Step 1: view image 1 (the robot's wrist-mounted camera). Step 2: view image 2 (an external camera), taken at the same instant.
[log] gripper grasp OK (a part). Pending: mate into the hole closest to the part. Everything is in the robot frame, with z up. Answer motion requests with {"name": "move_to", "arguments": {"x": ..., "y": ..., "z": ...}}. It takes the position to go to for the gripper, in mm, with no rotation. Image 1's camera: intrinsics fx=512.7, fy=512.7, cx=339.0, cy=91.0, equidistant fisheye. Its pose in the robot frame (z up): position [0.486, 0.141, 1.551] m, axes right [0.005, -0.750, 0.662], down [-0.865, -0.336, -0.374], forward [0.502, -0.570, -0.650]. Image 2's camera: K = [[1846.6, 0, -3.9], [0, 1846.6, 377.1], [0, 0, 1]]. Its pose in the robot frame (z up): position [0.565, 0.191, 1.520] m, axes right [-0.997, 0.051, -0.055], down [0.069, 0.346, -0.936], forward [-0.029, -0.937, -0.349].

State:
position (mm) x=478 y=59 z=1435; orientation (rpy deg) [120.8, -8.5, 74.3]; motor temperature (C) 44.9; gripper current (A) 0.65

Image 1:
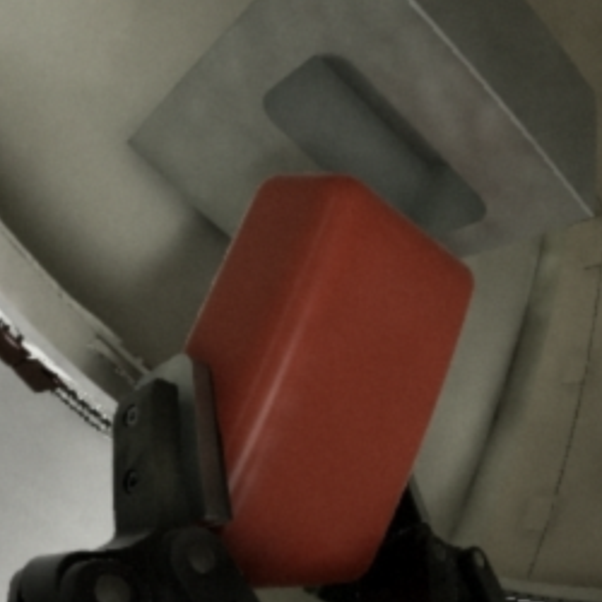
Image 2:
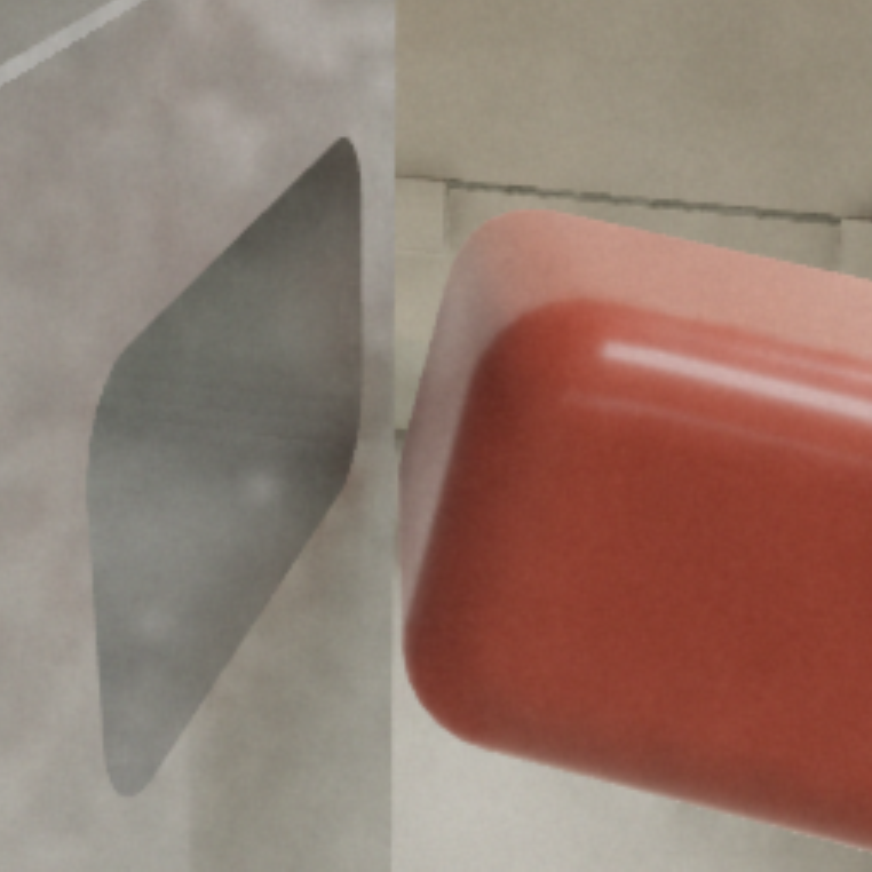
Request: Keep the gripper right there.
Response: {"name": "move_to", "arguments": {"x": 478, "y": 59, "z": 1435}}
